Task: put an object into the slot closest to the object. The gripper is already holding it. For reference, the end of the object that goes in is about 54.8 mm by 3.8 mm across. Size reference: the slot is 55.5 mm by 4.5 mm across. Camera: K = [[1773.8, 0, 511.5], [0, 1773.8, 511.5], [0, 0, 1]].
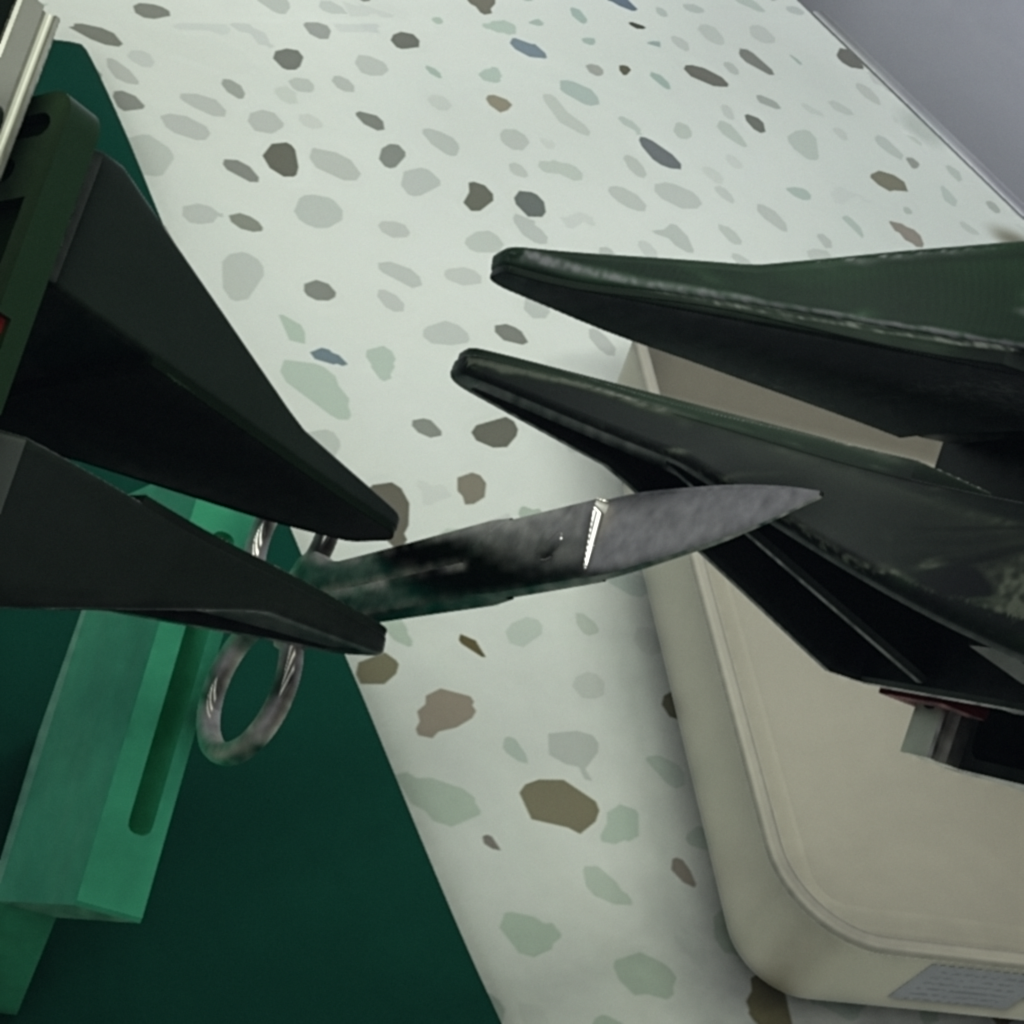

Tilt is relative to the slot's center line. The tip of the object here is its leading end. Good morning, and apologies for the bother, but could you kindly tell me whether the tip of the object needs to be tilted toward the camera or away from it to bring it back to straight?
Away

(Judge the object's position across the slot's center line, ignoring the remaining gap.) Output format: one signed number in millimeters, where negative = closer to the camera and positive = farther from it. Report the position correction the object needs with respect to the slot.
-9

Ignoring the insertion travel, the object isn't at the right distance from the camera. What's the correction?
Bring it closer to the camera.

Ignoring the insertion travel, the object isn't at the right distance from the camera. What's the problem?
It's too far from the camera.

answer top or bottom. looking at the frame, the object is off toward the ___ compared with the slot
top

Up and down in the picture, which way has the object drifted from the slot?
Up
